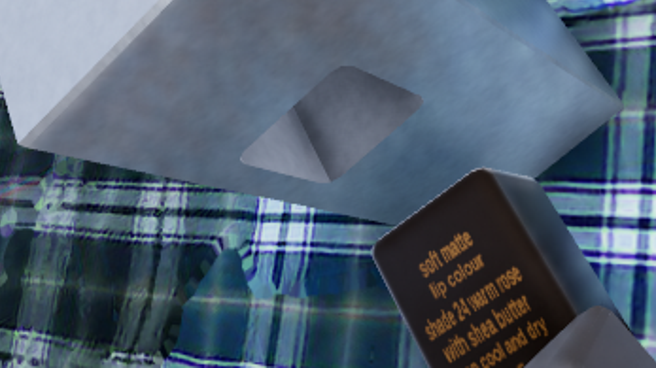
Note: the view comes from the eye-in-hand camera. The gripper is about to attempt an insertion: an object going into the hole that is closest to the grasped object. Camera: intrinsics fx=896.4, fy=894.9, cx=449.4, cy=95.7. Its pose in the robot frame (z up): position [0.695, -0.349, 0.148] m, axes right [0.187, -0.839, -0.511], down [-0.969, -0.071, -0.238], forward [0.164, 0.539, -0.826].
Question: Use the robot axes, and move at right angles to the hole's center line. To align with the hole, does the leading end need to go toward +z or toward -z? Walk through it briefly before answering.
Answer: Move to the right ≈ -8.6 mm, along [0.64, -0.65, -0.41]
Move away from the viewer ≈ -4.3 mm, along [-0.29, 0.29, -0.91]
z: -8.6 × -0.41 + -4.3 × -0.91 = 7.4 mm
Answer: +z

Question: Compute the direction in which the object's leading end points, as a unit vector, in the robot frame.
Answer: [0.74, 0.66, 0.11]

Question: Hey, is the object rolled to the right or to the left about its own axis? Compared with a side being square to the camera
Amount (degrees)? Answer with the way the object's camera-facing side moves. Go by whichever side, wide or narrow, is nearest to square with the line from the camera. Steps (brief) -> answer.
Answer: Across its leading end, its midline runs from (399, 246) to (509, 167)
Square to the camera, that would run from (389, 244) to (515, 172)
So it's rolled about 21° to the left
Answer: left, 21°

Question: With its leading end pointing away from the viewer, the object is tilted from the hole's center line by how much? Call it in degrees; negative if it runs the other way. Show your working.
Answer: If it were straight, the object would be seen about 67° from end-on
It's seen about 74° from end-on
Its tail end leans 74 - 67 = 7° away from the viewer, so its leading end points toward the viewer
Answer: -7

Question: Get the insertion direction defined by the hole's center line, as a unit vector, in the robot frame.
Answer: [0.71, 0.70, 0.00]

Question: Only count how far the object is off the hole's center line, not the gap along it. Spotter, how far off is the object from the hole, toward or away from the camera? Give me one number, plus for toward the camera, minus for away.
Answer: -4.3 mm

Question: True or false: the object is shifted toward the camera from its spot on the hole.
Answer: False

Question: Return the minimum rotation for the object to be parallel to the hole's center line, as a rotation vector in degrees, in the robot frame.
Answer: [-5, 5, 3]

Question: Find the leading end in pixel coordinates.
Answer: (452, 207)

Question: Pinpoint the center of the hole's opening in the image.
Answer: (335, 129)

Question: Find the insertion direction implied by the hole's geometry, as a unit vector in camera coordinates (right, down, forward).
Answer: [-0.45, -0.74, 0.49]

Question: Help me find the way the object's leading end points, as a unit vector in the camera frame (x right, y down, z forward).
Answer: [-0.47, -0.79, 0.38]

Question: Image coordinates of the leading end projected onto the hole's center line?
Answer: (387, 228)

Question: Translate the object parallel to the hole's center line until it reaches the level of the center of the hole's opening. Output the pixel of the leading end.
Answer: (399, 113)
